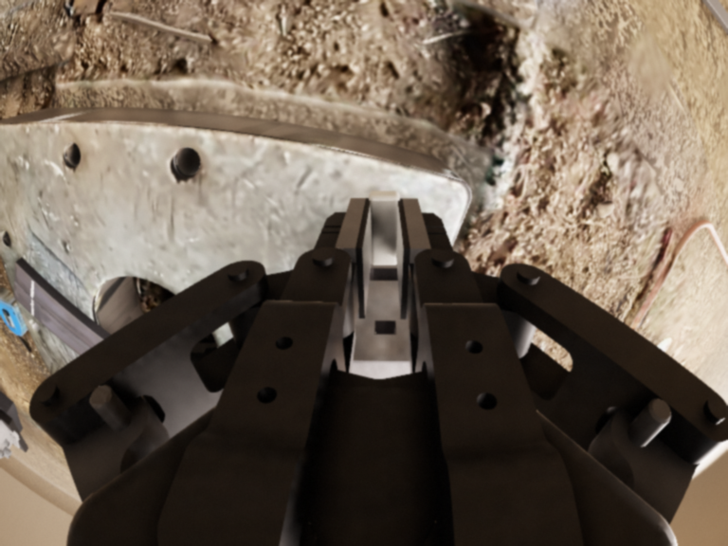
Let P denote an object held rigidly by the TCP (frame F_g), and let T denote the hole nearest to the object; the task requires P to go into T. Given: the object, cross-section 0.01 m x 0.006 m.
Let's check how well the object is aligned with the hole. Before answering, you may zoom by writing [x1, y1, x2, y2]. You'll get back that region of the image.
[280, 120, 460, 300]
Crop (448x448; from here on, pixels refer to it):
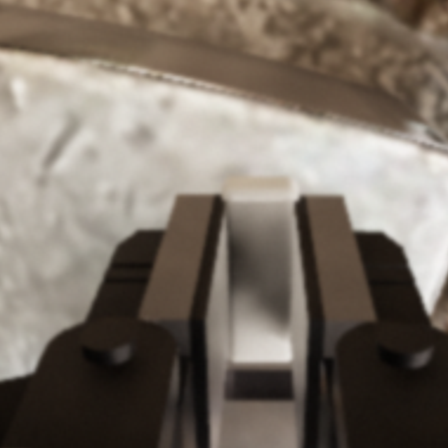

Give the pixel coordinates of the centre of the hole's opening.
[263, 384]

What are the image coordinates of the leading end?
[260, 353]

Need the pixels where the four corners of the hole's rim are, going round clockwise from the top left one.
[224, 370], [302, 370], [304, 400], [222, 399]

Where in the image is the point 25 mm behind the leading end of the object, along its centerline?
[260, 202]

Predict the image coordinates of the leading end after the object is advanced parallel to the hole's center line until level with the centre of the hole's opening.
[260, 415]

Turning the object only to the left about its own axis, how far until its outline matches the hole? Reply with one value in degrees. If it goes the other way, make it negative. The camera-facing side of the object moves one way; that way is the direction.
-1

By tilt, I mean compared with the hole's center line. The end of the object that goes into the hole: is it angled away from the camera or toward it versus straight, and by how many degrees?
Away from the camera, 8°

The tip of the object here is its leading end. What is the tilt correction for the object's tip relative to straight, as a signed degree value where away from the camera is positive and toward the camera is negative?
-8°

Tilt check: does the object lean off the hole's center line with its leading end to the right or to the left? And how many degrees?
0 degrees

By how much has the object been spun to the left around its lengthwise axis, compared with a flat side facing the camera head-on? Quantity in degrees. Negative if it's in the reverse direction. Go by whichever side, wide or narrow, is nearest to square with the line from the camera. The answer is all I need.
1

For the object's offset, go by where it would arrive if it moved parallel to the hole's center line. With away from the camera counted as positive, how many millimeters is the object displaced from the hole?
-8.9 mm

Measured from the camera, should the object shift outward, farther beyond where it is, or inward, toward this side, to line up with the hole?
Outward
